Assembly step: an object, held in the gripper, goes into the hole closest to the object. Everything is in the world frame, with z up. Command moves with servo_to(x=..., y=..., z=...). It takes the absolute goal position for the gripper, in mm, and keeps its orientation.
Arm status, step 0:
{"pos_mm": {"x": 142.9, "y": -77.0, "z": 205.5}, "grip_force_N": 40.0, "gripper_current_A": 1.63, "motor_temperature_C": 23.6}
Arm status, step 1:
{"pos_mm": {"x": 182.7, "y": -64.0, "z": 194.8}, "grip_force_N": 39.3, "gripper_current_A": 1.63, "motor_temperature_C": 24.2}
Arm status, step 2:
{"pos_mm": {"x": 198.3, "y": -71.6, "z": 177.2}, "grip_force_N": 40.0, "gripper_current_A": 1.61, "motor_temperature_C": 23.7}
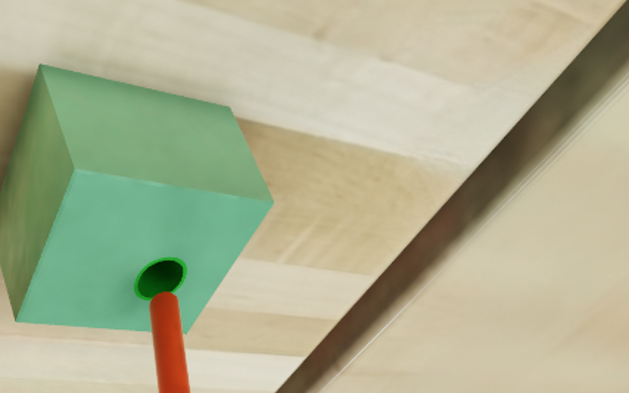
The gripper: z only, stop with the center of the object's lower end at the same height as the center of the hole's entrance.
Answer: servo_to(x=198.3, y=-71.6, z=167.5)

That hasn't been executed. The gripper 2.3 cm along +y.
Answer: servo_to(x=198.3, y=-48.6, z=177.2)

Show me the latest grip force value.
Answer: 40.0 N

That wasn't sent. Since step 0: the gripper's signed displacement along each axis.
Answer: {"x": 55.4, "y": 5.4, "z": -28.3}
